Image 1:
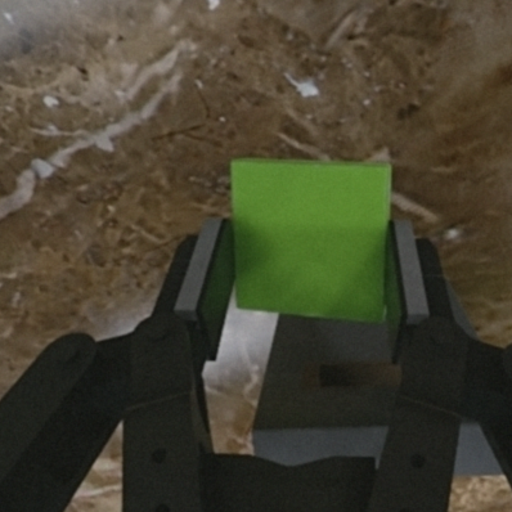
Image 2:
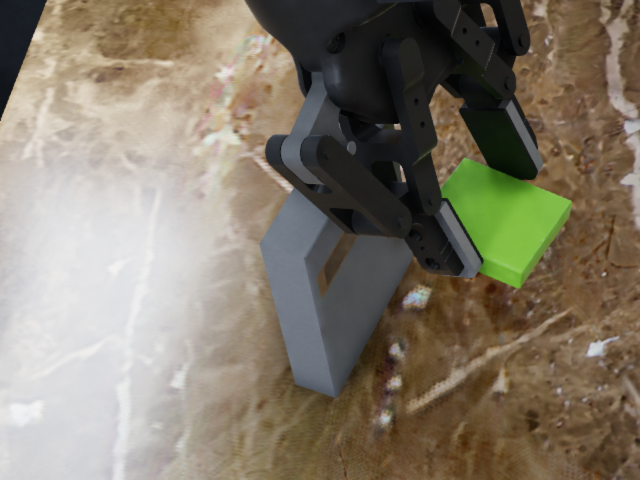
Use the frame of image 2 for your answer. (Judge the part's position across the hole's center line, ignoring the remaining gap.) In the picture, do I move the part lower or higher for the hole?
Move it lower in the picture.
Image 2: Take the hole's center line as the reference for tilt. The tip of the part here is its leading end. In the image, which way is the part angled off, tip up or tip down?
Tip up
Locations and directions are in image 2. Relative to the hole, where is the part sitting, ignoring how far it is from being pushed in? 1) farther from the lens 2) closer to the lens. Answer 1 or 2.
1
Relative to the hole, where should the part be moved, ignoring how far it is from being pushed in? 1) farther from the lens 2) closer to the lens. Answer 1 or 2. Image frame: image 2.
2
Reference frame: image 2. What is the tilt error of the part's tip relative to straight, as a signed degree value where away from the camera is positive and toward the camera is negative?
-3°
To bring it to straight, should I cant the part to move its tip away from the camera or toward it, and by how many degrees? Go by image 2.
Tip away from the camera, 3°
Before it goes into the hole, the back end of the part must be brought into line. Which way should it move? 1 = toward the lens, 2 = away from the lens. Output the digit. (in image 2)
1
